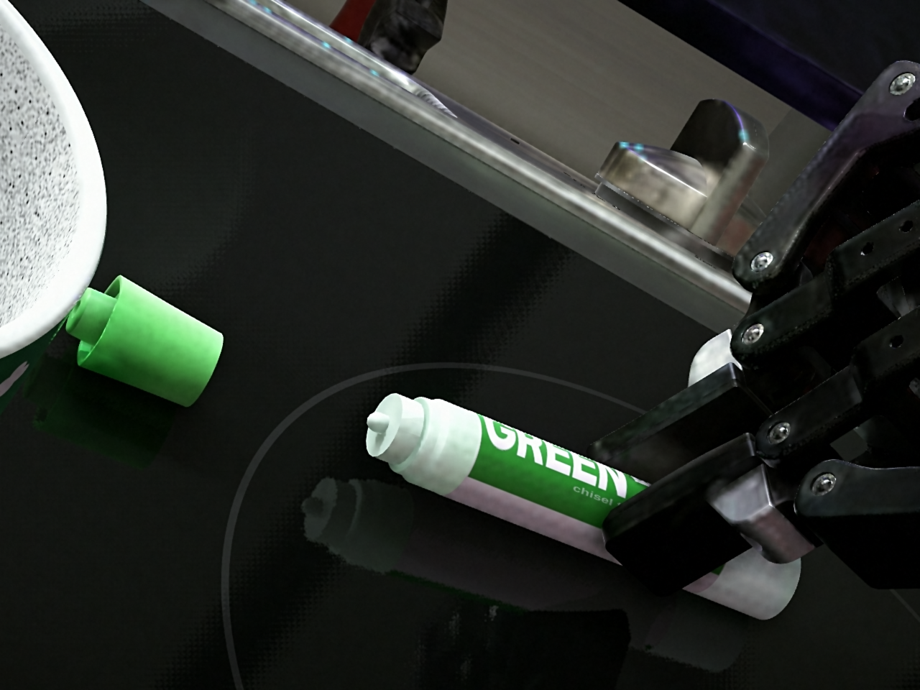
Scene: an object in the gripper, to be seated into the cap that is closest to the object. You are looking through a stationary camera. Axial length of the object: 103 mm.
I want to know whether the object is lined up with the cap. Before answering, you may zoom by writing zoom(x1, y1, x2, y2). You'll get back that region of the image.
zoom(120, 170, 600, 650)
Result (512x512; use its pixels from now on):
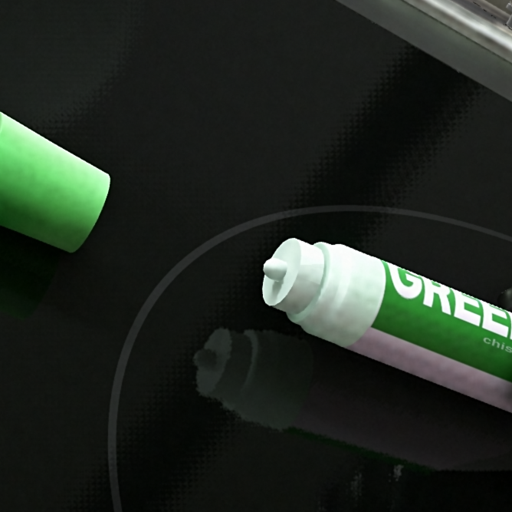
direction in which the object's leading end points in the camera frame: [-0.83, -0.34, -0.44]
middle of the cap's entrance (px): (89, 213)
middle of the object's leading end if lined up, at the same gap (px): (253, 292)
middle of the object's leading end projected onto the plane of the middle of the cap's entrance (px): (101, 186)

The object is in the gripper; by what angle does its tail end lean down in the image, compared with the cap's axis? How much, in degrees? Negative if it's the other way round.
-4

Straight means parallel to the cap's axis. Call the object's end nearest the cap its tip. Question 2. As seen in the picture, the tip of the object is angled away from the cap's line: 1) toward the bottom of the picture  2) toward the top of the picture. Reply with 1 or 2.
1

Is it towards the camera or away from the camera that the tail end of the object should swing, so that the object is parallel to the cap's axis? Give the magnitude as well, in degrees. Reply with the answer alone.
9 degrees towards

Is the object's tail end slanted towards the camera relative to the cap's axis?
no
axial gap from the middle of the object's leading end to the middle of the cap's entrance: 34.6 mm

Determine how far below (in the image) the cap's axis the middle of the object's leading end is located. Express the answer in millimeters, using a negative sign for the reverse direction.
-5.5

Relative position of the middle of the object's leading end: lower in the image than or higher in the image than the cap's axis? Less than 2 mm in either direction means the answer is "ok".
higher
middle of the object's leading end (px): (265, 265)
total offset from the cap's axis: 5.5 mm
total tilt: 10 degrees
